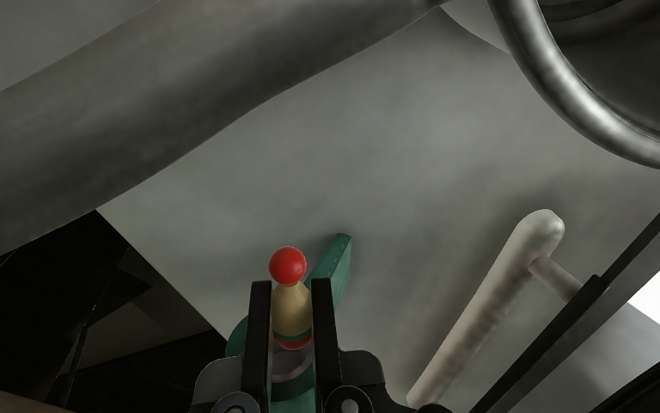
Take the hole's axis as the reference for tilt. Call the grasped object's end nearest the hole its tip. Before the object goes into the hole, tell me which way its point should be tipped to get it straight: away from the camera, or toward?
Away
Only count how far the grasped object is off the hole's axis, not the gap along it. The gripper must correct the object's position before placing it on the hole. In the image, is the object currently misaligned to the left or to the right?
To the right
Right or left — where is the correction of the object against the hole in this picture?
Left
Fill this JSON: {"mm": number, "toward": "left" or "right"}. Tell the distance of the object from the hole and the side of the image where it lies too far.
{"mm": 5.5, "toward": "right"}
